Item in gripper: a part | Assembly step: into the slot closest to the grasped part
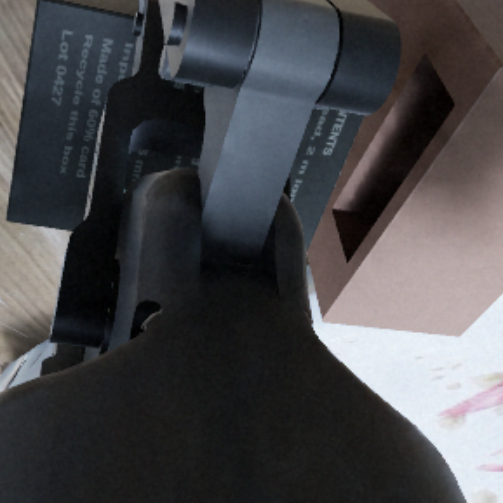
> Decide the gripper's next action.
Roll the part 12 degrees clockwise, as seen from its back end. Shift the part 2 mm away from the viewer. Then slide it straight in.
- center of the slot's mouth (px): (383, 165)
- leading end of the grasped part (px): (329, 156)
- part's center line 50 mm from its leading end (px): (170, 127)
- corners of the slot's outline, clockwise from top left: (425, 52), (455, 104), (347, 264), (331, 208)
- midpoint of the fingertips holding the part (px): (149, 111)
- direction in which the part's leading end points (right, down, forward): [0.97, 0.18, 0.16]
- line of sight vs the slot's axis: 61 degrees
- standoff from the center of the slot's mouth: 19 mm
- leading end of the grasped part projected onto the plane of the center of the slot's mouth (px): (386, 165)
